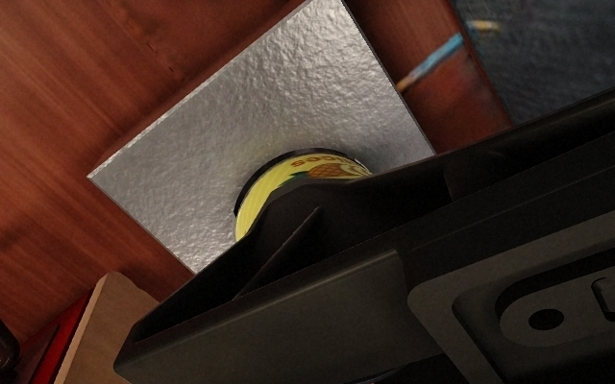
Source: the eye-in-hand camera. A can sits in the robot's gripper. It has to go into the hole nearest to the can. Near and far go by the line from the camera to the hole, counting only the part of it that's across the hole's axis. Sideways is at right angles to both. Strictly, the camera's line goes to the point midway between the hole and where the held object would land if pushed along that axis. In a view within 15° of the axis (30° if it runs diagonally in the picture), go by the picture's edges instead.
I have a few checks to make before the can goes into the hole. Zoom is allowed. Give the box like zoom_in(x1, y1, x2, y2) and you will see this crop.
zoom_in(140, 60, 440, 360)
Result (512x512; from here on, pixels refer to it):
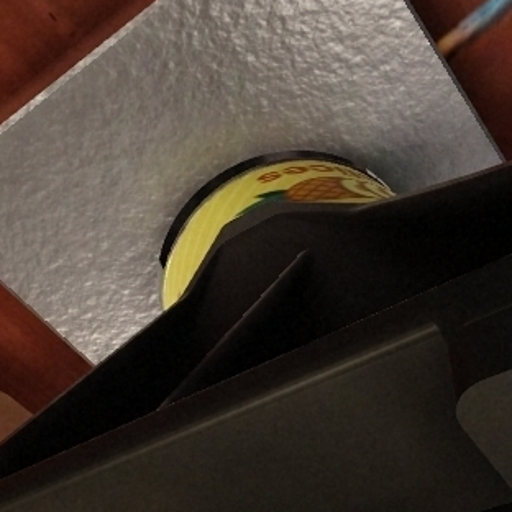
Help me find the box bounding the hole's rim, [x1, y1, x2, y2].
[157, 150, 415, 384]
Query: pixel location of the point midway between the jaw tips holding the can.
(339, 321)
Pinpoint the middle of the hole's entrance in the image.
(290, 275)
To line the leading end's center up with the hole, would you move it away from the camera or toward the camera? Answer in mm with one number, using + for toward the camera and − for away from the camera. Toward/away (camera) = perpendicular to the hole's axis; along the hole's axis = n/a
0
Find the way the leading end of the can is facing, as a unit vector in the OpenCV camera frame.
[-0.28, -0.32, 0.91]
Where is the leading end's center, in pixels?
(295, 286)
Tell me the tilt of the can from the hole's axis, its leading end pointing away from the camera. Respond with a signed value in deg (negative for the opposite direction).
1
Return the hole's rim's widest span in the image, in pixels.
263
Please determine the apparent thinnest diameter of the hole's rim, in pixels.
228
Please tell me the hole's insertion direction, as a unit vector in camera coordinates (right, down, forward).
[-0.20, -0.38, 0.90]
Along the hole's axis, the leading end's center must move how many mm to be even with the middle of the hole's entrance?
7 mm
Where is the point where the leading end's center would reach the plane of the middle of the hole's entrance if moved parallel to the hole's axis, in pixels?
(289, 273)
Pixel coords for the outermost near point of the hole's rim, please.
(239, 161)
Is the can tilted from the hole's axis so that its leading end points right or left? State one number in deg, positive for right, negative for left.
-6
